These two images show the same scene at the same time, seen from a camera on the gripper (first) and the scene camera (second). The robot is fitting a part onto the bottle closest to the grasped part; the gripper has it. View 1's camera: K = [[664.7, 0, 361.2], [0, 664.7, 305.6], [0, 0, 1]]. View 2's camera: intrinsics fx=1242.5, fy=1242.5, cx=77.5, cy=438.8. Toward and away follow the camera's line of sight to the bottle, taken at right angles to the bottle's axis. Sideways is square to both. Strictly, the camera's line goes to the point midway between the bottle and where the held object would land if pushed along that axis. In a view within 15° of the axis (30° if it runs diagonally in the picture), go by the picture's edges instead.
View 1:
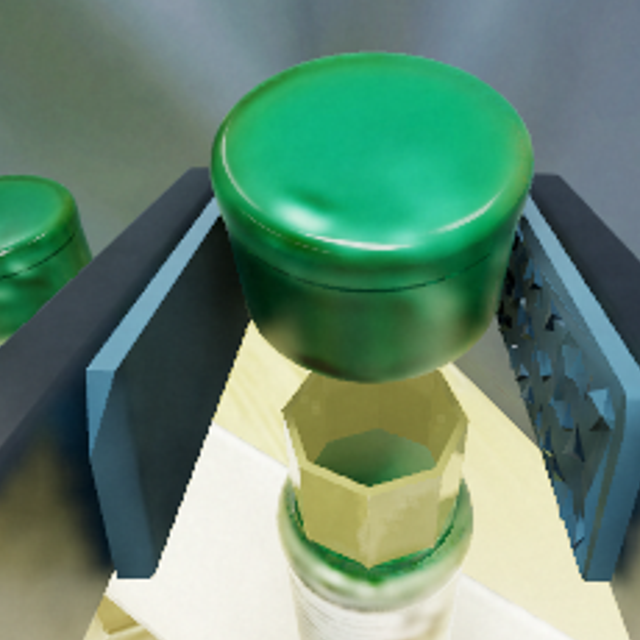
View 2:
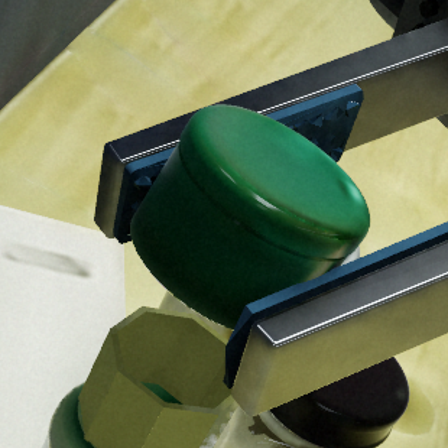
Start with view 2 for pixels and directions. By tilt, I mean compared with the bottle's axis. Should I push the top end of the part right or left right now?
Left
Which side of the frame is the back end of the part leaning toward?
Right
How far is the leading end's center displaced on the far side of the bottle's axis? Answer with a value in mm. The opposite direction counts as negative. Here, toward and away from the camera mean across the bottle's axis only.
-3.2
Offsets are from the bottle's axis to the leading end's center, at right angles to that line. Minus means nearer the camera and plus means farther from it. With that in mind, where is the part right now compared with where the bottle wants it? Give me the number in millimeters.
-3.2 mm
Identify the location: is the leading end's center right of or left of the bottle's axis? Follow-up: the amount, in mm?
Left, 2.0 mm
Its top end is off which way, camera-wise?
Away from the camera.
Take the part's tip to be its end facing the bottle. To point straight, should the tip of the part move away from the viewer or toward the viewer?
away
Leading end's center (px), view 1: (371,275)
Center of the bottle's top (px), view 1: (374,414)
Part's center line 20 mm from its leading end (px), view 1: (371,158)
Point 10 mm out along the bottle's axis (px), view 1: (373,370)
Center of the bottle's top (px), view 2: (179,358)
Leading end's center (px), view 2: (214,270)
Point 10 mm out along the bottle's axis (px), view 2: (199,322)
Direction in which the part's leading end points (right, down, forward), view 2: [-0.45, 0.67, 0.60]
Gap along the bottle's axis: 24.4 mm
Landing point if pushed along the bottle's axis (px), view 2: (165,363)
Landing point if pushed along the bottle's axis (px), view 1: (372,396)
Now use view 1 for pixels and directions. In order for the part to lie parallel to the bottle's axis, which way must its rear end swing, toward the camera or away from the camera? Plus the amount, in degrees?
Away, 11 deg
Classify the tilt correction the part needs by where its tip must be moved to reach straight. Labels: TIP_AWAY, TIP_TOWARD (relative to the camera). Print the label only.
TIP_TOWARD
